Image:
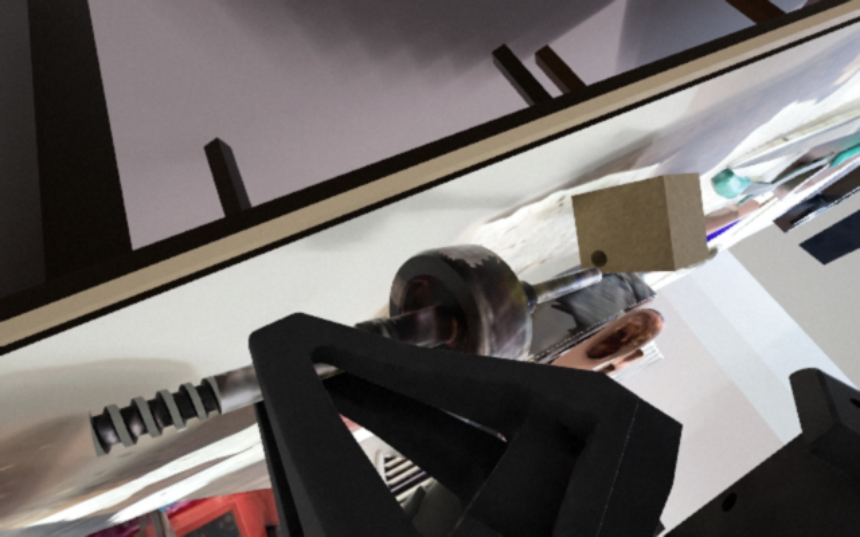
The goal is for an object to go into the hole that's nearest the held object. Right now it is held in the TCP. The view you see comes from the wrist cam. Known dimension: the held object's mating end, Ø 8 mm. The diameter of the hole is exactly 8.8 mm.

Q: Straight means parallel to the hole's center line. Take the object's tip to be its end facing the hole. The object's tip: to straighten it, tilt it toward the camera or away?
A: Toward, by 5°.
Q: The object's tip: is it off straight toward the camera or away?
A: Away, by 5°.
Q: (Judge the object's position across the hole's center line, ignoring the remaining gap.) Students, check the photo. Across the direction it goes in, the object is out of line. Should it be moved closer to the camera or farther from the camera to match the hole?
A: Farther
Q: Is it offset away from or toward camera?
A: Toward
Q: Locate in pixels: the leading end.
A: [594, 274]
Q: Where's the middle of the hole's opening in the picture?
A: [598, 258]
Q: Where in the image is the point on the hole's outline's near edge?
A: [606, 256]
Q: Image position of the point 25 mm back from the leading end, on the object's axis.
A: [566, 283]
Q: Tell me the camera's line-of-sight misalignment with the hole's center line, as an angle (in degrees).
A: 33
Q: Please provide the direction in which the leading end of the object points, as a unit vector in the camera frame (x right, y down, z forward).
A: [0.76, -0.15, 0.63]
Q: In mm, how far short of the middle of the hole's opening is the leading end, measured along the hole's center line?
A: 15 mm
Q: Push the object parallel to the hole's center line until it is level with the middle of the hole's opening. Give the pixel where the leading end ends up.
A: [611, 269]
